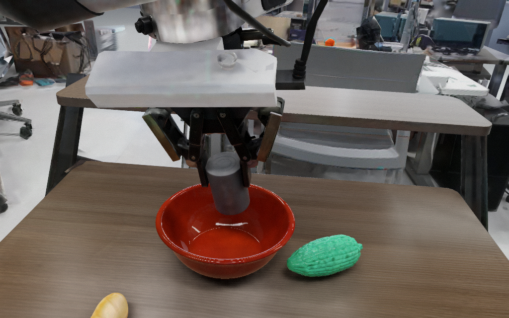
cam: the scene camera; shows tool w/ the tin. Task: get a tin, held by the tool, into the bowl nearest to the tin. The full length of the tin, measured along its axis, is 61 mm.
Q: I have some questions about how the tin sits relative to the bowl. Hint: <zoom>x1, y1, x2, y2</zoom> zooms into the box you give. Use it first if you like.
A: <zoom>90, 48, 360, 318</zoom>
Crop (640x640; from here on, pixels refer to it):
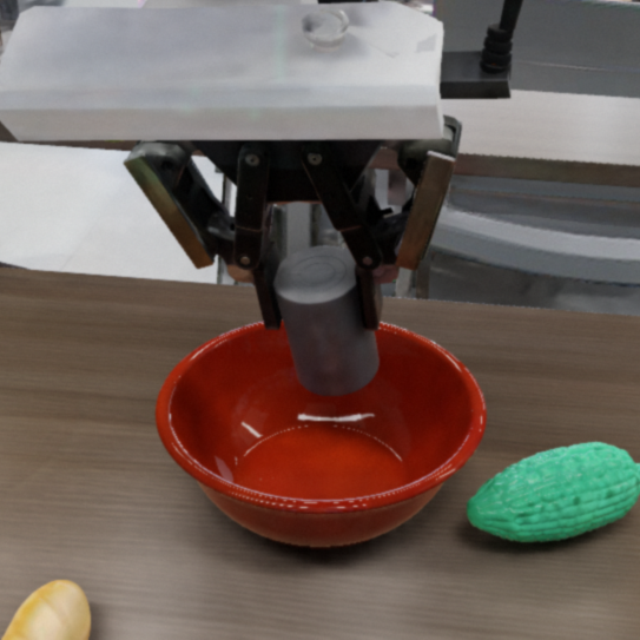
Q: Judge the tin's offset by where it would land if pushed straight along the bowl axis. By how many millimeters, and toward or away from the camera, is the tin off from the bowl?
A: 15 mm away from the camera.
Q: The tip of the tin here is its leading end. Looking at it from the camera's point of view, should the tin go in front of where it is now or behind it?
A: front
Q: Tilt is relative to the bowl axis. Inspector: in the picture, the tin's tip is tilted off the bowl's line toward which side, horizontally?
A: Right
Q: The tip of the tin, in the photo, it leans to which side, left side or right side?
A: right
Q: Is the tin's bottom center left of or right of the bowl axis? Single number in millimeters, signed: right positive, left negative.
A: 7
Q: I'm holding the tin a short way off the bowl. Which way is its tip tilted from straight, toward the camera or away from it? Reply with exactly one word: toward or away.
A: away
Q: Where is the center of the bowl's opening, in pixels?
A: [323, 395]
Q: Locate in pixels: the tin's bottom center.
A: [337, 366]
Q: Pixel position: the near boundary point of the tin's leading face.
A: [338, 397]
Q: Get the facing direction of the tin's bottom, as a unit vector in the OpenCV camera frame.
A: [0.12, 0.78, 0.61]
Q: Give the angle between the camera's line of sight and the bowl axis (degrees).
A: 55 degrees
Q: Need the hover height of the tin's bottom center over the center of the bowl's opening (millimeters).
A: 7 mm
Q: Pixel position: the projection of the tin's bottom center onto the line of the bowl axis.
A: [323, 383]
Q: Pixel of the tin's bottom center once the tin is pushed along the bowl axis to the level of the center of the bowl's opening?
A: [337, 378]
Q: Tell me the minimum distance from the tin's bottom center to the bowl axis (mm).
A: 17 mm
